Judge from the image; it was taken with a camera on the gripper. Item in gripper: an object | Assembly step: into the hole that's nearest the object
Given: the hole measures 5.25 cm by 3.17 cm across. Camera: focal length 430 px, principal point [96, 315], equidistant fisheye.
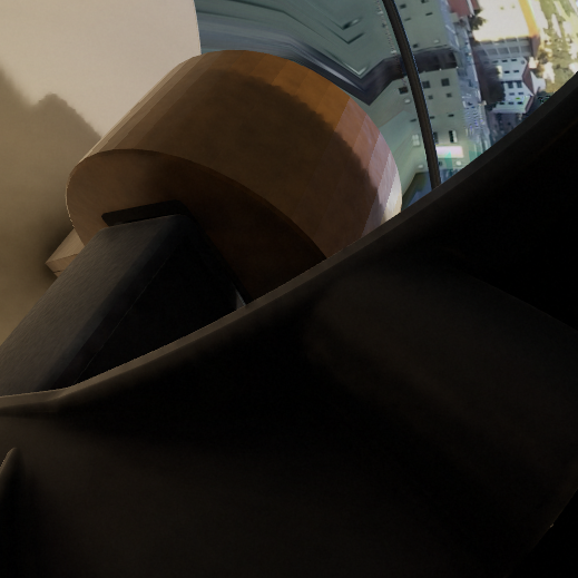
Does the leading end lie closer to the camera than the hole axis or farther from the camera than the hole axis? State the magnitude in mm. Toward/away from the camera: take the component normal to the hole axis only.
Closer, 12.1 mm

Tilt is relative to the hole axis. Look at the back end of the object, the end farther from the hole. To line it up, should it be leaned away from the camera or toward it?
Away

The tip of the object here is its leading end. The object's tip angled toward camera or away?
away

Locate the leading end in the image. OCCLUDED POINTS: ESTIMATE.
[195, 287]

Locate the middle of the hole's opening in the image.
[197, 284]

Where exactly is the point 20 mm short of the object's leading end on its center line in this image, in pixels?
[154, 347]

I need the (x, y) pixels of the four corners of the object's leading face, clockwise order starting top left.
[109, 224], [189, 209], [276, 349], [197, 339]

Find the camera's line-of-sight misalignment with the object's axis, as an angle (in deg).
59.5°

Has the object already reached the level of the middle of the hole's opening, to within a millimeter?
No

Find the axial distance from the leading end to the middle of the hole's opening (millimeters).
6.8 mm

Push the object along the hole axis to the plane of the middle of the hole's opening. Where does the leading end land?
[208, 267]
